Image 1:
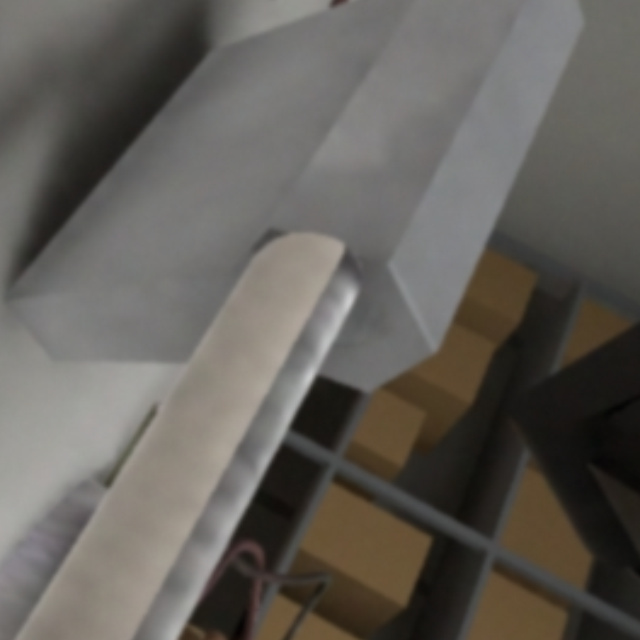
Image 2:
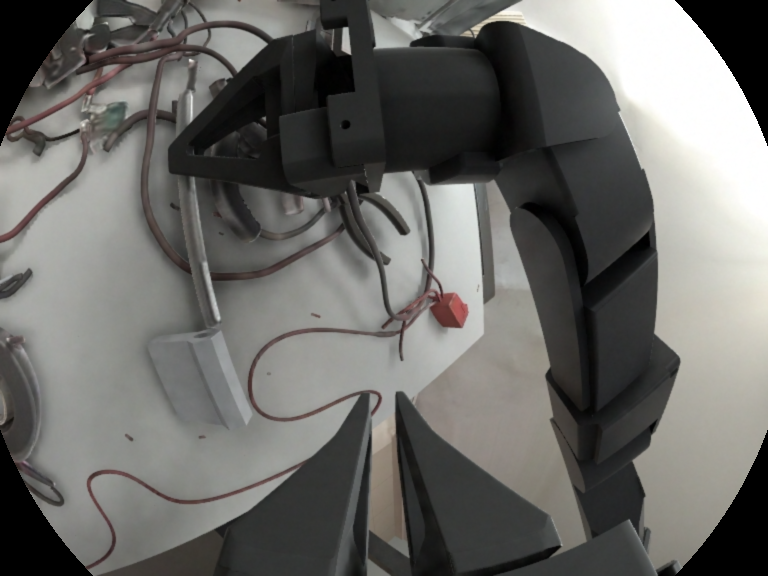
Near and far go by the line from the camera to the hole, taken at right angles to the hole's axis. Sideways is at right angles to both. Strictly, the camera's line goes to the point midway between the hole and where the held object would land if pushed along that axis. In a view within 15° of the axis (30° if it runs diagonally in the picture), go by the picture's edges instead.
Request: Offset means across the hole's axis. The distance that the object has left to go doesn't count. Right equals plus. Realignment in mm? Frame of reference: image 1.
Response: 3.4 mm
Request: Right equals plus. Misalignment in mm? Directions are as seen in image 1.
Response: -3.4 mm
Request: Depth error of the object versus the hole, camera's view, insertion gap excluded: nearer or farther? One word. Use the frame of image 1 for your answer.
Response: nearer
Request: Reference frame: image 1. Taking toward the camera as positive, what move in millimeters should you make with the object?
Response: -7.3 mm
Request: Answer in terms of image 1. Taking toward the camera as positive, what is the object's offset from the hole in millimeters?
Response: 7.3 mm
